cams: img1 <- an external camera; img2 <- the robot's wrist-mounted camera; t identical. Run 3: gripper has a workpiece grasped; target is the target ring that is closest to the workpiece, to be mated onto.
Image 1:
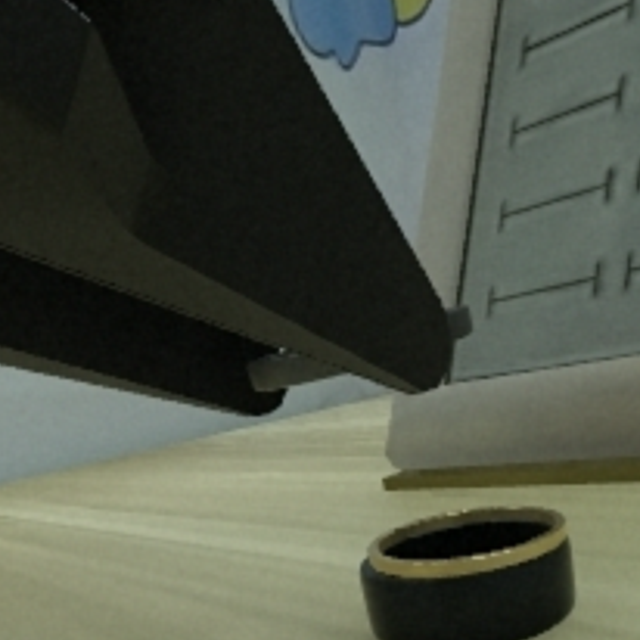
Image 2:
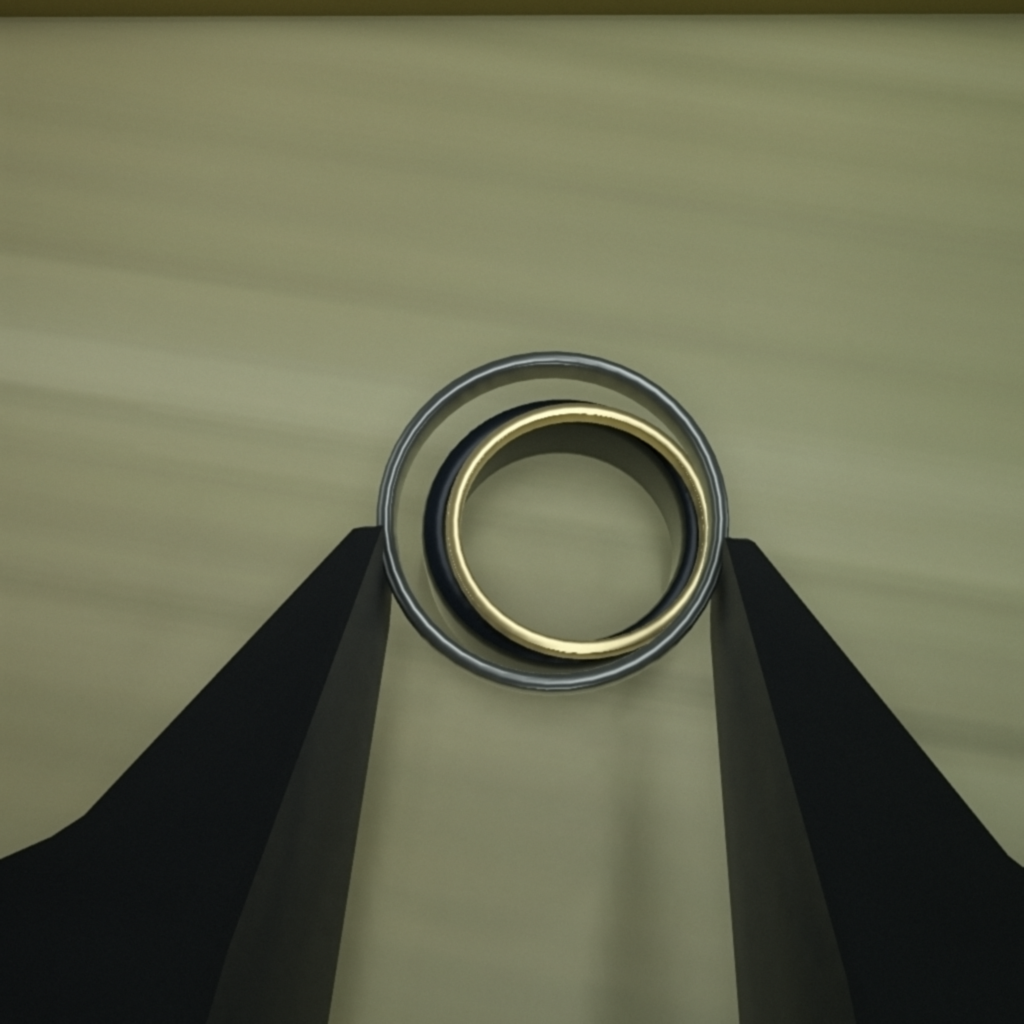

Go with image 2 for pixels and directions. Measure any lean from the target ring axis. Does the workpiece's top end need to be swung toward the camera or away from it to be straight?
The top end needs to be swung away from the camera.
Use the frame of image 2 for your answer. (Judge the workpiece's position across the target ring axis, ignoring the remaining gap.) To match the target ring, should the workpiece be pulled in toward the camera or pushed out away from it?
Pushed out
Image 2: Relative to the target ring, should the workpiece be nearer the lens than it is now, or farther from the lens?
Farther
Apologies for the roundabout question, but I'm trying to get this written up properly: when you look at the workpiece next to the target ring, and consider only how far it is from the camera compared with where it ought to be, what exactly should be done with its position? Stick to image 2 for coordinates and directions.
Move it farther from the camera
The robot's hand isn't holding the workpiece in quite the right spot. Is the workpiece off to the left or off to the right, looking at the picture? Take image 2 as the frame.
It's off to the left.
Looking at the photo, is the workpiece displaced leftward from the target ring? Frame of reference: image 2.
Yes
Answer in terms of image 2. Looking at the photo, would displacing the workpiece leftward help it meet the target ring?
No
